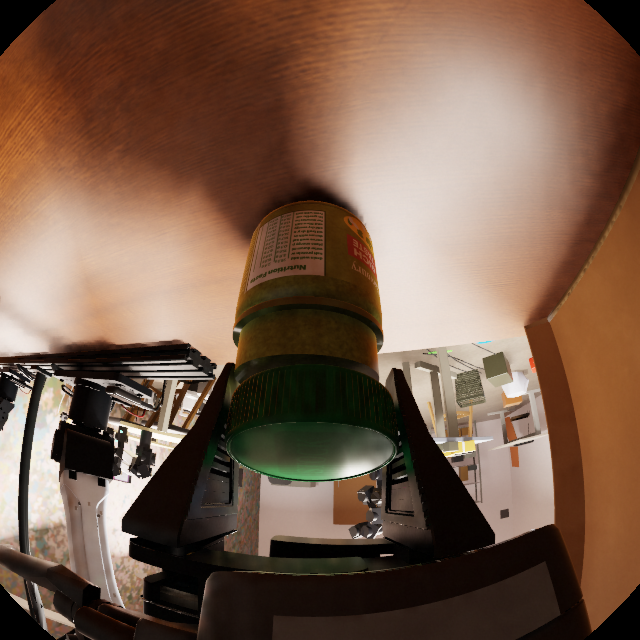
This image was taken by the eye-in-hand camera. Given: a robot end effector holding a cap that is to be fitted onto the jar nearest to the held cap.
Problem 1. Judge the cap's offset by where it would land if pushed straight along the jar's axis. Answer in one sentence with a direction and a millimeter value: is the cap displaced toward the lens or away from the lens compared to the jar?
It is displaced 5 mm away from the lens.

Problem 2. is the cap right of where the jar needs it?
yes

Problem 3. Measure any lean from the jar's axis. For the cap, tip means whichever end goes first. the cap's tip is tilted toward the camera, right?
no

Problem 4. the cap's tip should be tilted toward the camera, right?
yes

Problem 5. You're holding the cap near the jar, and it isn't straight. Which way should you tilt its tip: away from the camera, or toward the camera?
toward
